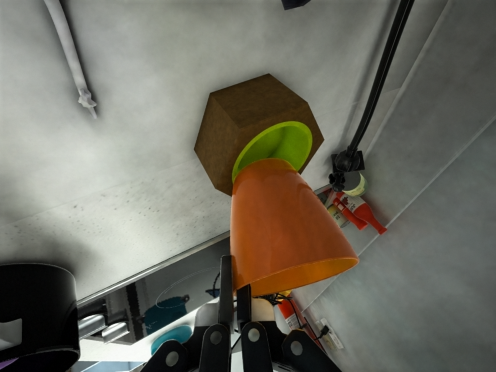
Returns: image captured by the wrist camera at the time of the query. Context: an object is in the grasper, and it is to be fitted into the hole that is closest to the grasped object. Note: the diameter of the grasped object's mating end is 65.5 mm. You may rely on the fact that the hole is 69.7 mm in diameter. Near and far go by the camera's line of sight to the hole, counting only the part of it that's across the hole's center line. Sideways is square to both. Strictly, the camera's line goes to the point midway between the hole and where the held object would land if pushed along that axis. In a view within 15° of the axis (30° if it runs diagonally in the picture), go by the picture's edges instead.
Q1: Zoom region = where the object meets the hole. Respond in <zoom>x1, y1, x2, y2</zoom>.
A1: <zoom>150, 70, 440, 360</zoom>
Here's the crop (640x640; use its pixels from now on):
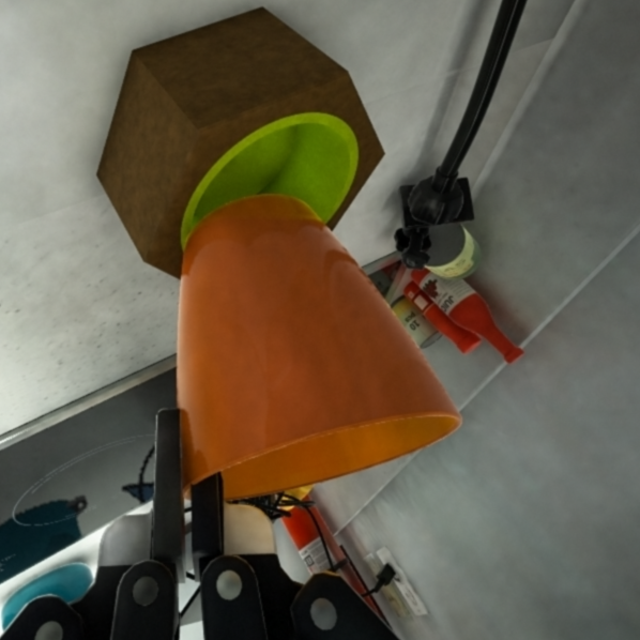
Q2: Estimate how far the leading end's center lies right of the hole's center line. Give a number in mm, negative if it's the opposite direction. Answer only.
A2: -14.4
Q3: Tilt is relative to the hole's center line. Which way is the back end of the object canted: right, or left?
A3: It's canted left.
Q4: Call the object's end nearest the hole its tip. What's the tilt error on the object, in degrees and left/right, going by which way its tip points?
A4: 16° right
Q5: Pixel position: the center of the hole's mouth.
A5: (273, 205)
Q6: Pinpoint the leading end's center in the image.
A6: (249, 237)
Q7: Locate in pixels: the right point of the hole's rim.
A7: (347, 145)
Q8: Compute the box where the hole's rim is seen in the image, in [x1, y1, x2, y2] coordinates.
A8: [190, 123, 350, 270]
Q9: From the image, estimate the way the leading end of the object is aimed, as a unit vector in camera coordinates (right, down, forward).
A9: [-0.21, -0.81, 0.55]
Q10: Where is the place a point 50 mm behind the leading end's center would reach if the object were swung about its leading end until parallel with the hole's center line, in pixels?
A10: (331, 344)
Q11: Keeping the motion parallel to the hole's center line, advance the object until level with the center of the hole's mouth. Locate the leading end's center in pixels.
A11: (239, 224)
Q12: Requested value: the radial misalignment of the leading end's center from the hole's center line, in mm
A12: 14.9 mm
